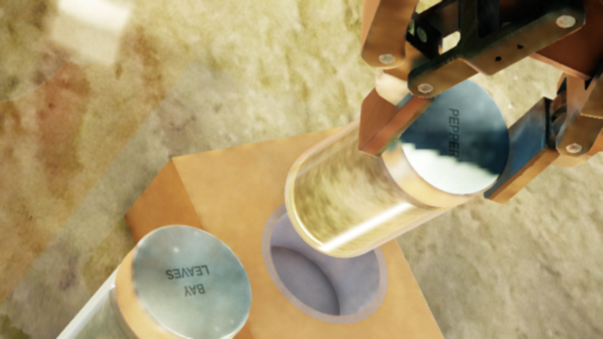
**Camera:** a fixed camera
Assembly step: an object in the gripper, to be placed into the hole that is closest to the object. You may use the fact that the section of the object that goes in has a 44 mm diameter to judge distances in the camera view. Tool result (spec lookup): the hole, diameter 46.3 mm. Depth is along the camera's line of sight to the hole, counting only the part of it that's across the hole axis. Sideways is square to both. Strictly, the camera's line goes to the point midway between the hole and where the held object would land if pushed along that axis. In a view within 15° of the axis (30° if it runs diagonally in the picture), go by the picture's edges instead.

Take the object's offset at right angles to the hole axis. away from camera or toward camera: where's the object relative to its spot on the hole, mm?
away from camera, 13.3 mm
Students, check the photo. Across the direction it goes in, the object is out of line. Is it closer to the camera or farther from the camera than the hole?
Farther
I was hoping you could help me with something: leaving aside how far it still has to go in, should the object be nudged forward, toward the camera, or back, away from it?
forward
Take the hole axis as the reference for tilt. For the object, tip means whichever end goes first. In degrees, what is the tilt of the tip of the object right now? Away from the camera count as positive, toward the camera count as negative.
+13°
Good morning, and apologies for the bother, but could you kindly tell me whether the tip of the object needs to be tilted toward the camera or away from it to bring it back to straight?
Toward
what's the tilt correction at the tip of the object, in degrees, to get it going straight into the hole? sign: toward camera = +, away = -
+13°
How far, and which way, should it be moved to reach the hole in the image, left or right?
12.5 mm right
